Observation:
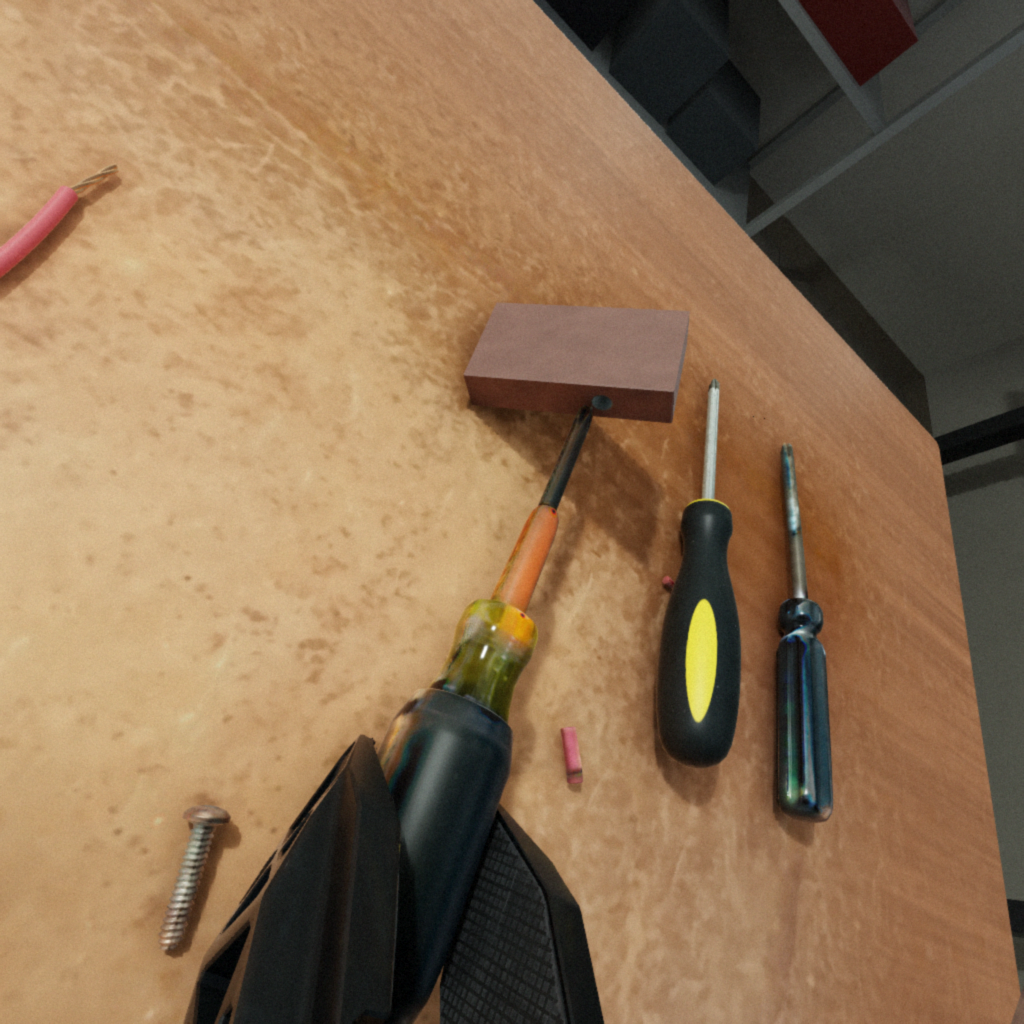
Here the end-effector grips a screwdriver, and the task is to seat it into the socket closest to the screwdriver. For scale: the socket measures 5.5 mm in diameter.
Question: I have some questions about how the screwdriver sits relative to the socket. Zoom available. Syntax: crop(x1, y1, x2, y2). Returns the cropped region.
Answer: crop(530, 370, 670, 510)
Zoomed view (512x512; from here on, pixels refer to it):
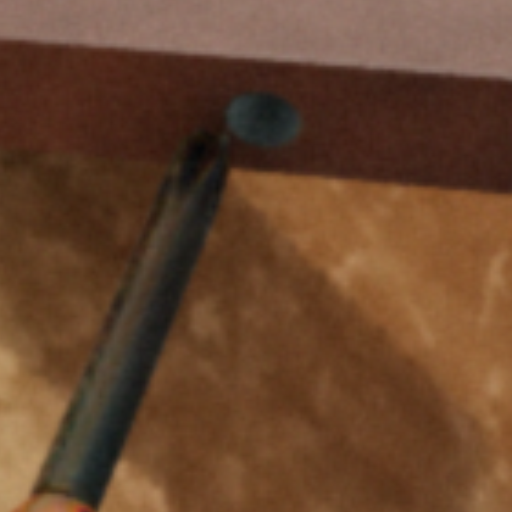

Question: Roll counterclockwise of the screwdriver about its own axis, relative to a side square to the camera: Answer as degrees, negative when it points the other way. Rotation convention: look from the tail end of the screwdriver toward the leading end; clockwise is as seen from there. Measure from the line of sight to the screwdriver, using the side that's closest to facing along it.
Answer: 19

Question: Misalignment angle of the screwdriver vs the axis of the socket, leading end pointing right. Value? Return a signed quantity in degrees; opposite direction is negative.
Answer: 5

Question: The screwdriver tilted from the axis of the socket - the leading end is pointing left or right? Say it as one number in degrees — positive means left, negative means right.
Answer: -5

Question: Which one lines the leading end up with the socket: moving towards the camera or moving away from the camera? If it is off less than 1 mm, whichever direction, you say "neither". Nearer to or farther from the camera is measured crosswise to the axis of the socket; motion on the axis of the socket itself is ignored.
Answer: towards

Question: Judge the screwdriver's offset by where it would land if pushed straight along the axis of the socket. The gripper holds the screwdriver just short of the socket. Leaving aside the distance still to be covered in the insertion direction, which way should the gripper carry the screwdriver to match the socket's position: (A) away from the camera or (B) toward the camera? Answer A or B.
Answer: B

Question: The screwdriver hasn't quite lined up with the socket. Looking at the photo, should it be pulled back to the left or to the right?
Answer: It should be pulled back to the right.

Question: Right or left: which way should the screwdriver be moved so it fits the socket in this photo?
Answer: right

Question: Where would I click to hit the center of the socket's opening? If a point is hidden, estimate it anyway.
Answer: [262, 120]

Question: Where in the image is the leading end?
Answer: [213, 140]

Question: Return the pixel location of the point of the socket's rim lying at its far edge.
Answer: [255, 144]

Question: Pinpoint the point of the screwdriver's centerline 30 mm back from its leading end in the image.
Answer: [89, 433]

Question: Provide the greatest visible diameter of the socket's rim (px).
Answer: 72 px

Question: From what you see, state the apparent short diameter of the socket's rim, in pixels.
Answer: 51 px

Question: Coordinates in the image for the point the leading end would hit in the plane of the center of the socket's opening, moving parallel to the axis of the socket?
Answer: [215, 131]

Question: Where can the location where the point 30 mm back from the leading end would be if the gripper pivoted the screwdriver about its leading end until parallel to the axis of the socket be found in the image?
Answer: [124, 443]
